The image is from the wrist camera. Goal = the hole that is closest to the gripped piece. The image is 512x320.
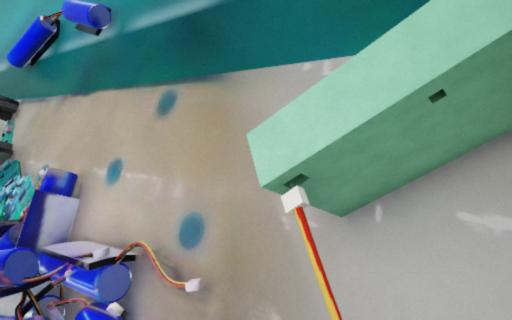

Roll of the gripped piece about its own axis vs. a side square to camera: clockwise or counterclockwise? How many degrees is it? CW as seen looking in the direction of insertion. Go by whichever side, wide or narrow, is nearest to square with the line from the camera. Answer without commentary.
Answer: 33° counterclockwise
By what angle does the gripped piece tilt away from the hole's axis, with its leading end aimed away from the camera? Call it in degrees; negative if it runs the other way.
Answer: 7
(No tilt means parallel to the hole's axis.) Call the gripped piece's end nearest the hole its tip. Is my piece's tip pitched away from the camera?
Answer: Yes.
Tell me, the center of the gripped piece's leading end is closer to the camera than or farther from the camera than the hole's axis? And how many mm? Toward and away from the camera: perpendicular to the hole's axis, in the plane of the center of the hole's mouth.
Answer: 3 mm closer
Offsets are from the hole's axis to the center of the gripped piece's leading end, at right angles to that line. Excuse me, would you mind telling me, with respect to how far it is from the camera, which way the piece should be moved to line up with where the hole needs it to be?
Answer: Farther from the camera
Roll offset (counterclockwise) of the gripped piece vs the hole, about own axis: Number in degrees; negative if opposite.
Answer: 3
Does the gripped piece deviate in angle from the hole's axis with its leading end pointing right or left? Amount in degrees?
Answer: 2° right
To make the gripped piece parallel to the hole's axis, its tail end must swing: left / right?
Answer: right
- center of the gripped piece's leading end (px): (292, 192)
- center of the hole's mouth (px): (296, 181)
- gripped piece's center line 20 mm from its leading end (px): (312, 263)
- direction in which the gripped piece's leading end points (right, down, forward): [-0.17, -0.76, 0.63]
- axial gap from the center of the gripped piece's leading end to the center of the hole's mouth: 4 mm
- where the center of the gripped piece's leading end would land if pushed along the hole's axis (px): (288, 179)
